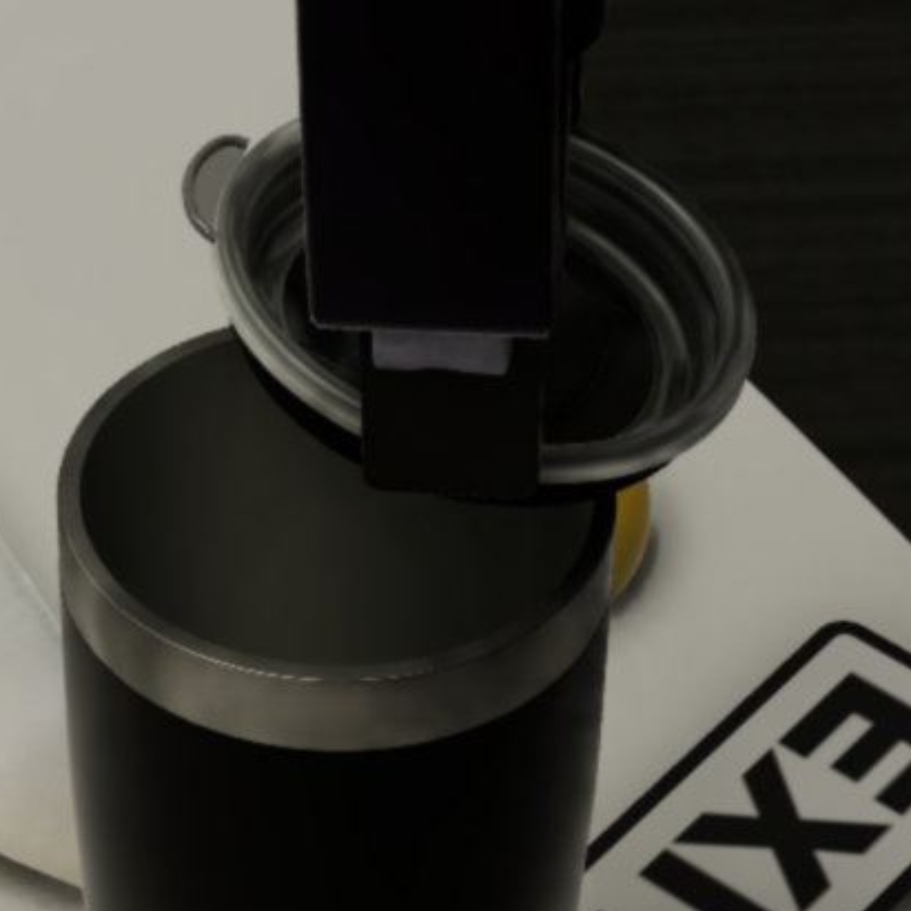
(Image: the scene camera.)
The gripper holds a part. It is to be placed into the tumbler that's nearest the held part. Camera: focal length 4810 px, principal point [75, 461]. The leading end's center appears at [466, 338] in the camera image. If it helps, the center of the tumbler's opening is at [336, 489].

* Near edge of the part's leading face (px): [463, 507]
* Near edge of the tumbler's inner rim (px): [328, 667]
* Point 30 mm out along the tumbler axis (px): [338, 307]
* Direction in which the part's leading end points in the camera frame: [-0.18, 0.72, 0.67]
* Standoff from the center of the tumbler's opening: 7.2 mm
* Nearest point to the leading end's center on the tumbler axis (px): [336, 446]
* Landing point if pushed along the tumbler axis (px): [464, 381]
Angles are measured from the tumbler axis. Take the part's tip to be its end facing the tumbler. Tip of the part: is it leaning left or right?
Left.
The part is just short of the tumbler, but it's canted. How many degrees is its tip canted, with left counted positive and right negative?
+12°
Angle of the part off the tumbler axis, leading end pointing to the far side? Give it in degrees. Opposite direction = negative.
1
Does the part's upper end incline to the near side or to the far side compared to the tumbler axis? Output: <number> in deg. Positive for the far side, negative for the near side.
-1
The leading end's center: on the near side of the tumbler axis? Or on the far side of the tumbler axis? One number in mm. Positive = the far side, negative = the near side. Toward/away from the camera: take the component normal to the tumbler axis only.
21.9
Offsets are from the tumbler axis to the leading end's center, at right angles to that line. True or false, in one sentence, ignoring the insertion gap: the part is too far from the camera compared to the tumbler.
True, it is too far from the camera.
